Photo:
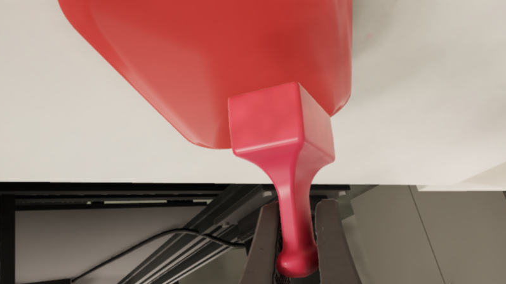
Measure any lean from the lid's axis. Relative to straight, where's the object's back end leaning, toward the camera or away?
It's leaning away from the camera.

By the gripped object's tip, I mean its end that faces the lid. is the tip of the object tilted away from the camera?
no

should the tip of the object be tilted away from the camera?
yes

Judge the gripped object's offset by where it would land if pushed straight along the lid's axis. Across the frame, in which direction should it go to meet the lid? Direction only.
left

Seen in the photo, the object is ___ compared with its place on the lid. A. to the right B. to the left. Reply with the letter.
A

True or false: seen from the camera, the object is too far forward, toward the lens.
True

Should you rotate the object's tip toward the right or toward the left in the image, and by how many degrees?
Toward the left, 8.2°
